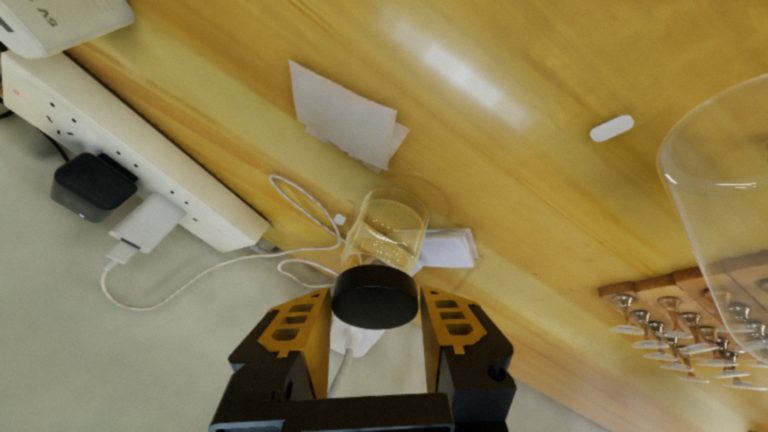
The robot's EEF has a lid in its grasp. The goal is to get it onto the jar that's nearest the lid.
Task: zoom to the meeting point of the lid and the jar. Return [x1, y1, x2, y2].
[320, 170, 470, 320]
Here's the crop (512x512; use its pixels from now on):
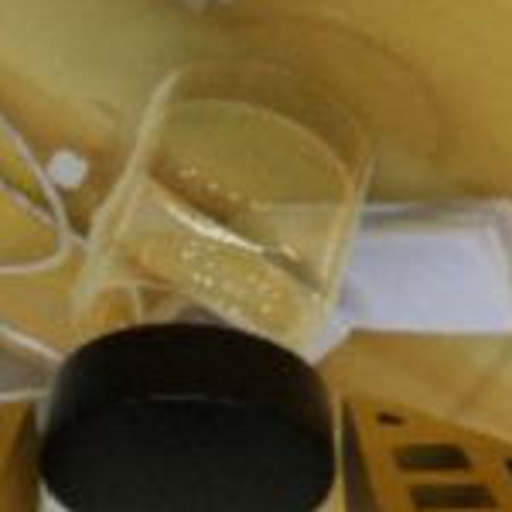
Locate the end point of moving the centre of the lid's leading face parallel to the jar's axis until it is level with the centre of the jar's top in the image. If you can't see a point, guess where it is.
[210, 347]
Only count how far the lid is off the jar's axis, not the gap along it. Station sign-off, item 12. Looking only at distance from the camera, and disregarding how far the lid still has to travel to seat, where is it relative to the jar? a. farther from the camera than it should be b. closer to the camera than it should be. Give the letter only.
b
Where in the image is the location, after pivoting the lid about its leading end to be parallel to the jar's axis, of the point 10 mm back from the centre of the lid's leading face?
[172, 459]
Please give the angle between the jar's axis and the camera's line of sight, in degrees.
64
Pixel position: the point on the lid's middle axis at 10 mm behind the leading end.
[188, 458]
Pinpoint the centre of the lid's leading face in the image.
[190, 405]
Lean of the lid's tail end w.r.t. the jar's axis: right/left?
Right
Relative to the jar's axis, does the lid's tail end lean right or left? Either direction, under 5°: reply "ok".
Right
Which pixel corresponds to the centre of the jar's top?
[182, 350]
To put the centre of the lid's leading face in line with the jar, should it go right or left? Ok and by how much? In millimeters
5 mm left
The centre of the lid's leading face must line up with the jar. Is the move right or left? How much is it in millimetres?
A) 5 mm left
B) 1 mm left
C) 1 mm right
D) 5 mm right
A
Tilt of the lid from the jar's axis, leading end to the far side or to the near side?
Far side
